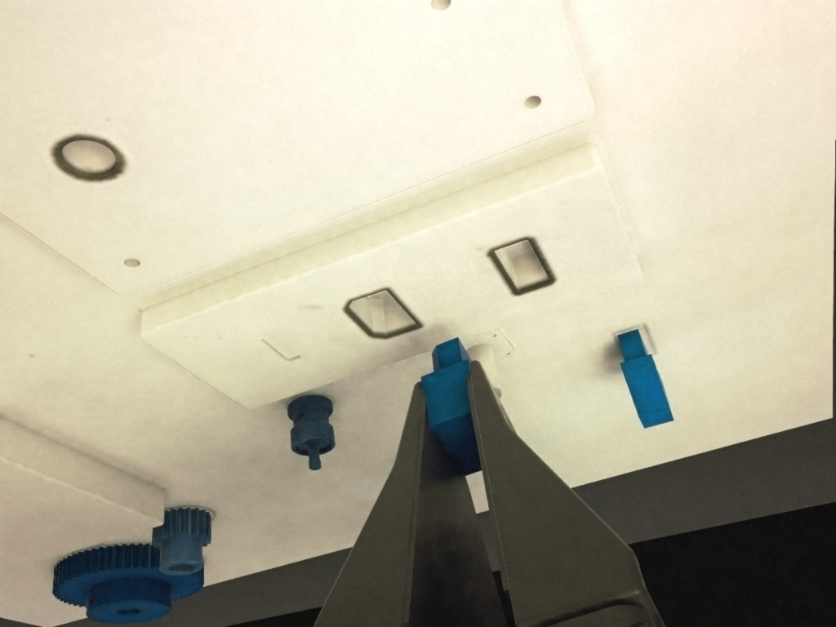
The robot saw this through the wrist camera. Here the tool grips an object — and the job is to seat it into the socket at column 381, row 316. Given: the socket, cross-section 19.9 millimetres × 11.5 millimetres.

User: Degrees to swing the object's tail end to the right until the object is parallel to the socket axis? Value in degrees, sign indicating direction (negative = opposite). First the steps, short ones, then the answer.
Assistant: Leading end at (455, 363)
20 mm back along its center line: (466, 424)
If it were straight, that would be at (468, 435)
The difference has a component of 1.6 px to the left
At about 4.22 px/mm, that's 1.6 / 4.22 = 0.4 mm
Its tail end leans asin(0.4 / 20) = 1° that way, so its leading end points to the right
Final answer: +1

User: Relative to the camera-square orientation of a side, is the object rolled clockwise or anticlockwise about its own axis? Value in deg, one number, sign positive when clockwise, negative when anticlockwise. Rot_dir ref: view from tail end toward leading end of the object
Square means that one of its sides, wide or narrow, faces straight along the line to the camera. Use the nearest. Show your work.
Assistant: Across its leading end, its midline runs from (441, 368) to (470, 358)
Square to the camera, that would run from (440, 366) to (471, 360)
So it's rolled about 15° anticlockwise
Final answer: -15

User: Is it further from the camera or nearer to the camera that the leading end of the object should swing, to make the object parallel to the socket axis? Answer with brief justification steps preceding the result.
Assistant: If it were straight, the object would be seen about 62° from end-on
It's seen about 46° from end-on
Its tail end leans 62 - 46 = 16° nearer to the camera, so its leading end points further from the camera
Final answer: nearer

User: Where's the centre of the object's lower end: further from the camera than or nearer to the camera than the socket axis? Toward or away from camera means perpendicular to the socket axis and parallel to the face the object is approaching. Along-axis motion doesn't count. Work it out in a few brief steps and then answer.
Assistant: Leading end at (455, 363), socket at (381, 316)
Gap along the axis ≈ 12.0 mm
Pushed straight in, it lands at (448, 323)
Its miss has a component of 17.4 px further from the camera
Scale that way ≈ 2.06 px/mm
Offset = 17.4 / 2.06 = 8.4 mm
Final answer: further
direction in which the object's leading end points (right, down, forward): [-0.09, -0.67, 0.74]
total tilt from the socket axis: 15°
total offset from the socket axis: 18.5 mm
